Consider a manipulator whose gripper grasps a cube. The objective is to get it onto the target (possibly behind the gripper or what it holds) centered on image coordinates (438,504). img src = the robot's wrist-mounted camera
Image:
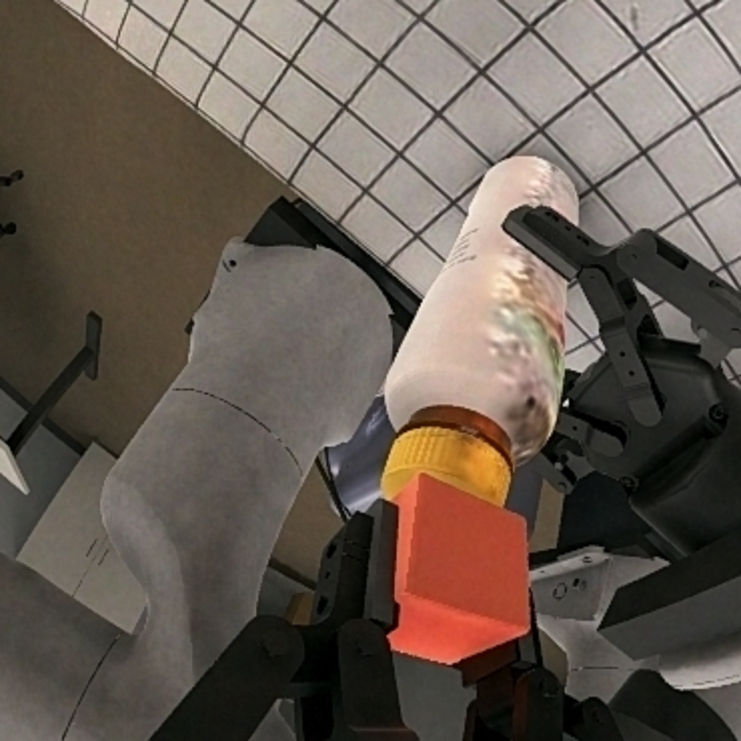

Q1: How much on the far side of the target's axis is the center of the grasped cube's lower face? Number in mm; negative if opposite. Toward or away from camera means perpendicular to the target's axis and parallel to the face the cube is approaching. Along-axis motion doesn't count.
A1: -5

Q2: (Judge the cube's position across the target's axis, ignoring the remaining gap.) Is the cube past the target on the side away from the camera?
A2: No

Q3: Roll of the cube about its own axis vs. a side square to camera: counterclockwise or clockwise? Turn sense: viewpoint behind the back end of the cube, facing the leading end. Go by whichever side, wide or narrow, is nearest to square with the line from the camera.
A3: clockwise

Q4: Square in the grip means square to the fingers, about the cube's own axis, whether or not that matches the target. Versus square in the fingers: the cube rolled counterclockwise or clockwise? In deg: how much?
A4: 1 degree counterclockwise

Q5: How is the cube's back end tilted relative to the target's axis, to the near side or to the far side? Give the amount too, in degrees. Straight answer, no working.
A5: 8 degrees to the near side

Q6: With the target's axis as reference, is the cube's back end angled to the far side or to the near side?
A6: near side

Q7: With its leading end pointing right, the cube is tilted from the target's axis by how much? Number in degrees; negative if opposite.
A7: -10

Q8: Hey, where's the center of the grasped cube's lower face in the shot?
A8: (440, 523)

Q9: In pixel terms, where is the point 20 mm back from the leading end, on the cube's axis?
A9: (435, 584)

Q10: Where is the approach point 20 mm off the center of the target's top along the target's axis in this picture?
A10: (419, 562)

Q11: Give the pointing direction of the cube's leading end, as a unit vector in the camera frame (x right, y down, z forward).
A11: [0.07, -0.64, 0.77]

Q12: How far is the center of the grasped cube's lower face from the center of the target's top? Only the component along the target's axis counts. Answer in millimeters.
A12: 9 mm

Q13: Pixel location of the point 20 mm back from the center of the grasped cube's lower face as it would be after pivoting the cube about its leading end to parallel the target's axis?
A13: (421, 585)

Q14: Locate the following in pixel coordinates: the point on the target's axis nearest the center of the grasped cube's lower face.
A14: (430, 528)

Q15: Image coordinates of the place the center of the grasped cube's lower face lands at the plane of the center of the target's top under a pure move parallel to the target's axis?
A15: (448, 498)
